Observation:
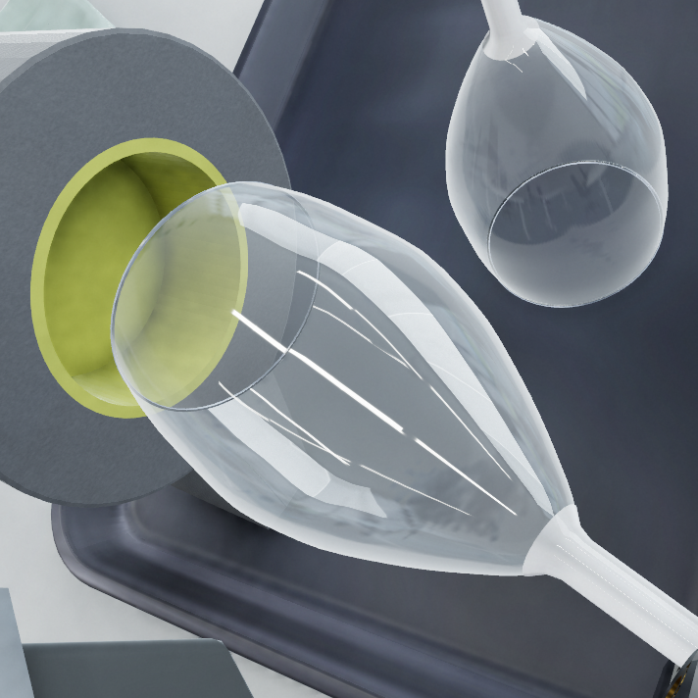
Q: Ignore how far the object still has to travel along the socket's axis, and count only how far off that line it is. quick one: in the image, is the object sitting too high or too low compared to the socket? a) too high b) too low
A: b

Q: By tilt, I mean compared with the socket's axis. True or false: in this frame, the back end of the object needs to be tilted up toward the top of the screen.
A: True

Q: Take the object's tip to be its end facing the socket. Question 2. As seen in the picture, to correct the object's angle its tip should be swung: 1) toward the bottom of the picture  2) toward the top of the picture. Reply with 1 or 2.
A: 1

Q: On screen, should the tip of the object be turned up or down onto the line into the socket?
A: down

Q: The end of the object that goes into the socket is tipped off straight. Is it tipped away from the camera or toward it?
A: away

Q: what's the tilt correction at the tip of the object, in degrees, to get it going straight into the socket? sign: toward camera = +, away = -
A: +6°

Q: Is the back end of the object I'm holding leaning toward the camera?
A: Yes.
